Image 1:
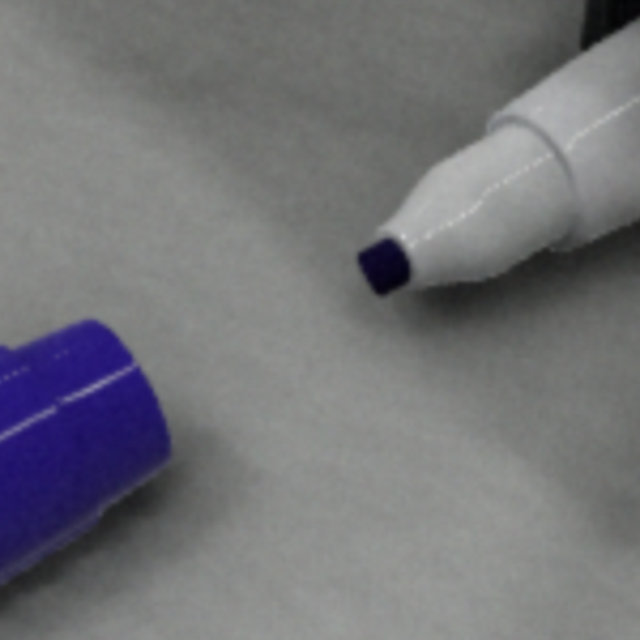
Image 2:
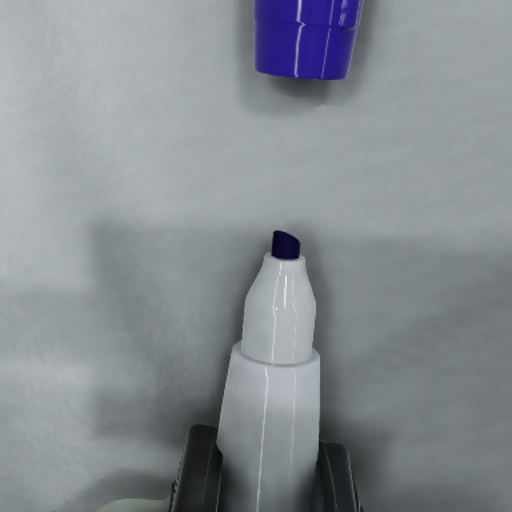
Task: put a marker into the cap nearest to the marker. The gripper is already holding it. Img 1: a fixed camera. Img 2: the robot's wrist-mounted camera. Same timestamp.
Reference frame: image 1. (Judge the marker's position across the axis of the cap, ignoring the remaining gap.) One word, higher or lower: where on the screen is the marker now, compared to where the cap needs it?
lower
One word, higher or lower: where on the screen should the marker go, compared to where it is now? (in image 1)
higher
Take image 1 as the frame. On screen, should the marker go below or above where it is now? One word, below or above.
above
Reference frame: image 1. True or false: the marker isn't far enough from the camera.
False
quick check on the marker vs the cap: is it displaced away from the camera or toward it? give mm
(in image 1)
away from the camera, 1.5 mm
